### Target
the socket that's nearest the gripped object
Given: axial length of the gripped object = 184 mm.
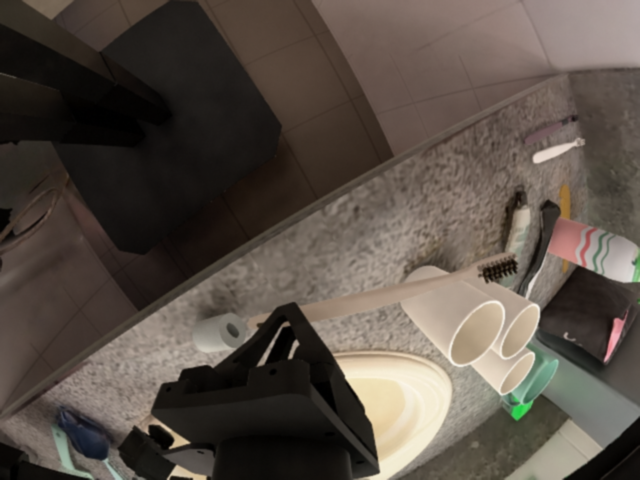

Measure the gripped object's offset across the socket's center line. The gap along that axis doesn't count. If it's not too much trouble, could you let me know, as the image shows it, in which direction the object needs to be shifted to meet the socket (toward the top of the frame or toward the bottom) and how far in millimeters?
Toward the bottom of the frame, 1.6 mm

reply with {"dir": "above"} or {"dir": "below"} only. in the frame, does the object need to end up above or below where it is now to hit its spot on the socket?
{"dir": "below"}

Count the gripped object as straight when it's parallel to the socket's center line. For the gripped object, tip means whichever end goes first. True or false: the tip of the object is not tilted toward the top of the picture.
False

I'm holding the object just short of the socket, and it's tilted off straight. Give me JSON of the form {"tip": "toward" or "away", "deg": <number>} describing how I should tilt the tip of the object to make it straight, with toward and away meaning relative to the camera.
{"tip": "away", "deg": 10}
